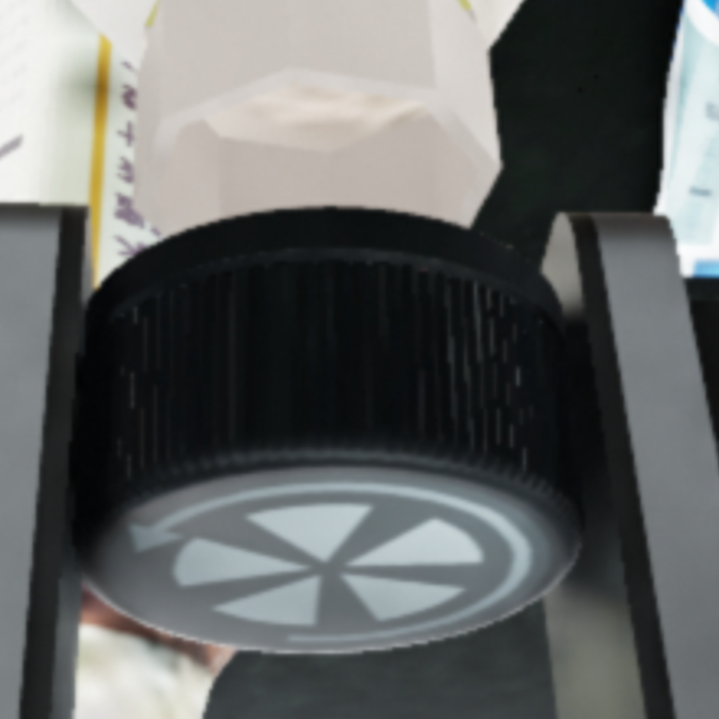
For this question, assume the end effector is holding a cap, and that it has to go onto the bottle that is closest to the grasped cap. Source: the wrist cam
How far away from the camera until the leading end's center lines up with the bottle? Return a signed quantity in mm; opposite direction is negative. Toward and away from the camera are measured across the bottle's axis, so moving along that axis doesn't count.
0.0
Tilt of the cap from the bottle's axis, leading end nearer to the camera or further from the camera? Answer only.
Nearer
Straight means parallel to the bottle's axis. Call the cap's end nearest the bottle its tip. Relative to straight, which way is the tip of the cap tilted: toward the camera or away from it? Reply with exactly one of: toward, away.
toward
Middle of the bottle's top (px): (317, 189)
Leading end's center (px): (323, 335)
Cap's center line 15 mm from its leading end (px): (327, 550)
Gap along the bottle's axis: 12.2 mm
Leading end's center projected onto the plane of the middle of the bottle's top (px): (319, 189)
